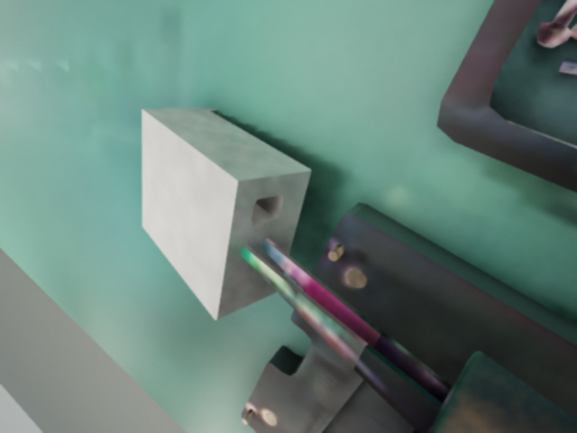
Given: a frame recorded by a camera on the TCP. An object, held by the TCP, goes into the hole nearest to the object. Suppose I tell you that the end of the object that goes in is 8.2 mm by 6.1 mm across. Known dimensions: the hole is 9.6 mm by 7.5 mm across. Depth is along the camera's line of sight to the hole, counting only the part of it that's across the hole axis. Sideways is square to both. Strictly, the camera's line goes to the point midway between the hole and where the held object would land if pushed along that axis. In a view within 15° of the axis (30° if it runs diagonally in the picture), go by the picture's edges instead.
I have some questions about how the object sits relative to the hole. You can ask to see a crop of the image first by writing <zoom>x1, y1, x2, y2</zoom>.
<zoom>180, 170, 350, 340</zoom>
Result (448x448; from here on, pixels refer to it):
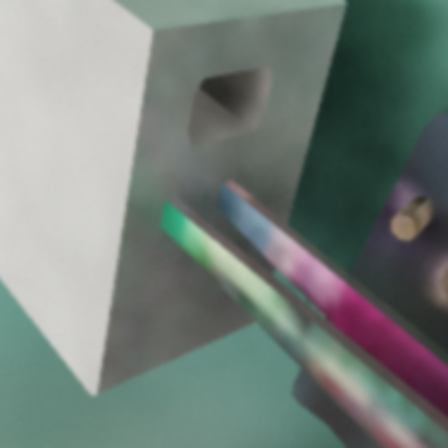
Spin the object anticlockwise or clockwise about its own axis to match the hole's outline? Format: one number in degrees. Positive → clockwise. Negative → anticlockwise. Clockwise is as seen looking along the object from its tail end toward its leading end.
0
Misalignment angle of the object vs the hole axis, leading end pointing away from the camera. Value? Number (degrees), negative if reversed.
-1
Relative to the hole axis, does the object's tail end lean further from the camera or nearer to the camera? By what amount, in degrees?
1° further
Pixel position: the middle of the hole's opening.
(230, 106)
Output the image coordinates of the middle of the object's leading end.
(196, 202)
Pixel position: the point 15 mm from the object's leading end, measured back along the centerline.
(298, 292)
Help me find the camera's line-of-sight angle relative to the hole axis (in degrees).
51
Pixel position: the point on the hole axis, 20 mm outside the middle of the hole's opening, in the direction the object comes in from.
(380, 221)
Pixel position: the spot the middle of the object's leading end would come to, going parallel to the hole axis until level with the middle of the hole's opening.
(190, 196)
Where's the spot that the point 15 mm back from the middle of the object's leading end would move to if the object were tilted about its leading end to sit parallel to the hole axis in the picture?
(296, 293)
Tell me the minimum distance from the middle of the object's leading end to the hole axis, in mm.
10.3
